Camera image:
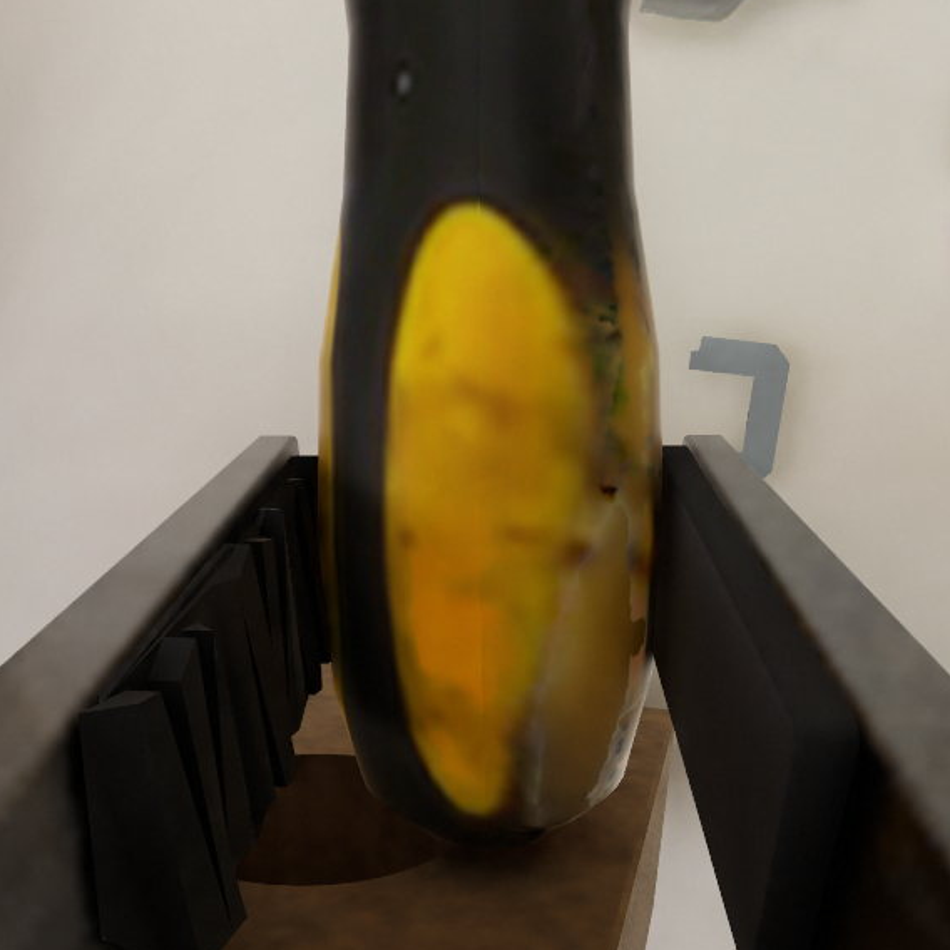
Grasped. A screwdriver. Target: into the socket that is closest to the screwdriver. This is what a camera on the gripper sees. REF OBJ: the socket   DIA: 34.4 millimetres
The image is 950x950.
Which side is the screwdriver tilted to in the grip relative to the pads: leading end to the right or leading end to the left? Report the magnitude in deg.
1 degree left
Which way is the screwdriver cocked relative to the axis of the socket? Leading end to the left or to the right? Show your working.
Leading end at (492, 811)
50 mm back along its center line: (495, 348)
If it were straight, that would be at (528, 353)
The difference has a component of 39.6 px to the left
At about 10.11 px/mm, that's 39.6 / 10.11 = 3.9 mm
Its rear end leans asin(3.9 / 50) = 4° that way, so its leading end points to the right
Final answer: Right
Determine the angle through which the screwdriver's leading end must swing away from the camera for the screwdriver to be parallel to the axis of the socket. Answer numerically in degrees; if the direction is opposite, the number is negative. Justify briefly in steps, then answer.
If it were straight, the screwdriver would be seen about 66° from end-on
It's seen about 58° from end-on
Its rear end leans 66 - 58 = 8° nearer to the camera, so its leading end points further from the camera
Final answer: -8
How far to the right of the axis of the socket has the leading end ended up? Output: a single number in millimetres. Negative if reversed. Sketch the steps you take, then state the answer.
Leading end at (492, 811), socket at (317, 808)
Gap along the axis ≈ 0.8 mm
Pushed straight in, it lands at (491, 818)
Its miss has a component of 174.6 px to the right
Scale that way ≈ 8.91 px/mm
Offset = 174.6 / 8.91 = 19.6 mm
Final answer: +19.6
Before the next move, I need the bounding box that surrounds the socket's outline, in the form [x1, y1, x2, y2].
[150, 754, 468, 885]
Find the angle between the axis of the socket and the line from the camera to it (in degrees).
66
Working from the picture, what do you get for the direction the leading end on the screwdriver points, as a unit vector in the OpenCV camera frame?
[-0.01, 0.95, 0.31]
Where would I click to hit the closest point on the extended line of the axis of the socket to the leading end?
(317, 801)
